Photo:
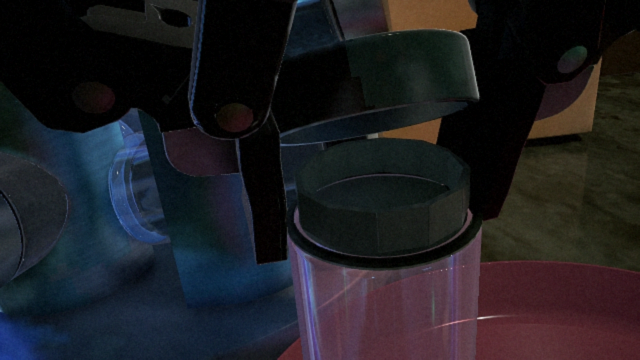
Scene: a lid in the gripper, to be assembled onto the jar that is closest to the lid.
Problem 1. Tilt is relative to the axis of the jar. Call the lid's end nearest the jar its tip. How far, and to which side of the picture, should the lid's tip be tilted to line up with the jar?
7.9° to the left
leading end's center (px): [370, 125]

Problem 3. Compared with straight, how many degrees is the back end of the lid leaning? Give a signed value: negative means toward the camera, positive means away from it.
+26.3°

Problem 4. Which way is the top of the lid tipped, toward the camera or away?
away

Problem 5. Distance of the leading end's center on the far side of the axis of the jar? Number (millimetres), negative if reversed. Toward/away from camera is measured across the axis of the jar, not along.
-1.2

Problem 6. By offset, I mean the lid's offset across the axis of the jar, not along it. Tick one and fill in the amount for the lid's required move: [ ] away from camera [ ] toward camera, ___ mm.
Away from camera, 1.2 mm
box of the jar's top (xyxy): [293, 137, 469, 212]
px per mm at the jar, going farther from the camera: 2.0
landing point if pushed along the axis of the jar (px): [373, 172]
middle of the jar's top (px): [380, 169]
